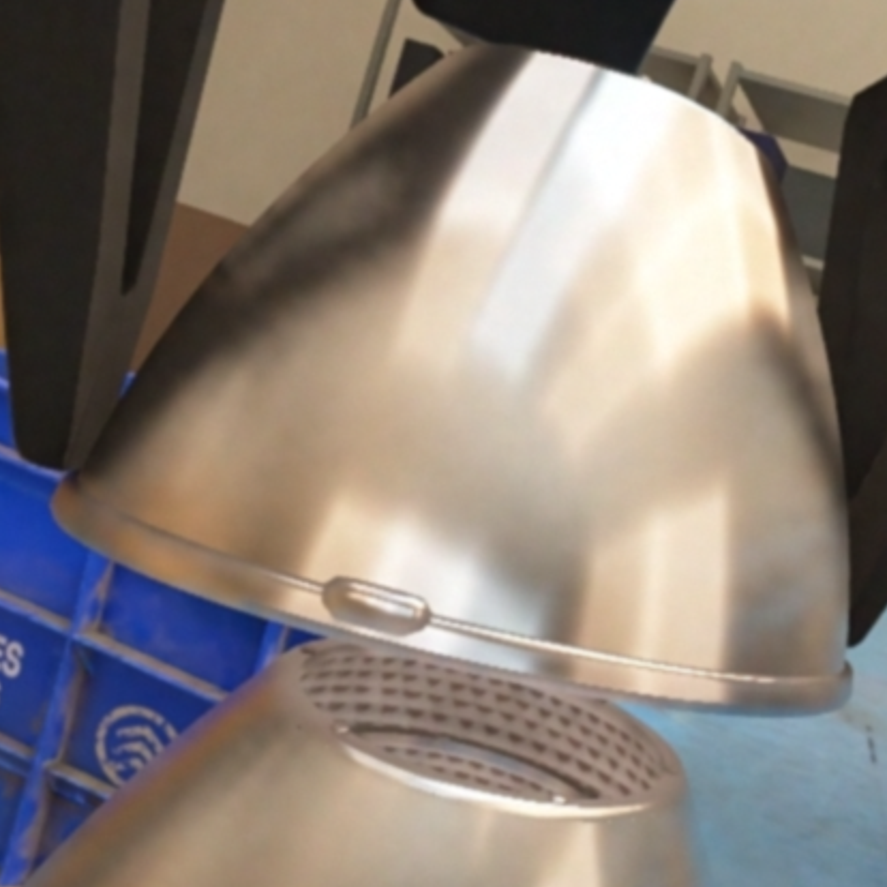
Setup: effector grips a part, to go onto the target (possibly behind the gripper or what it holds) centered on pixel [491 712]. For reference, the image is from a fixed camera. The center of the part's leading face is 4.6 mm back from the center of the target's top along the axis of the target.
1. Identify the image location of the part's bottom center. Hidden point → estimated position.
(490,593)
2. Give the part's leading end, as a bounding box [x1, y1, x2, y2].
[49, 493, 849, 719]
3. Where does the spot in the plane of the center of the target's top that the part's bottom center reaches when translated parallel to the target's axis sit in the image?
(475,638)
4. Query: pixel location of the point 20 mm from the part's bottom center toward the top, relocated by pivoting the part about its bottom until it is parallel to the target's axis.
(555,394)
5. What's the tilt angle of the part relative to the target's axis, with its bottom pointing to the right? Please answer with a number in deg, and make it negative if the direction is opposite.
3
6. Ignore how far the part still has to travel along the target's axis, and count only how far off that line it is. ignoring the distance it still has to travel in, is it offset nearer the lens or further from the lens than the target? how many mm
further from the lens, 19.9 mm
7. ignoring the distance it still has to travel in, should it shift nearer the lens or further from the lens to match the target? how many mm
nearer the lens, 19.9 mm
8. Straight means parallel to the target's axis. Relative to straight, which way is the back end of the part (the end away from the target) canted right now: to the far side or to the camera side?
Far side
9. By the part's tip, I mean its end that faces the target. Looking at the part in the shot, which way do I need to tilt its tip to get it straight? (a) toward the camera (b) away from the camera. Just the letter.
b
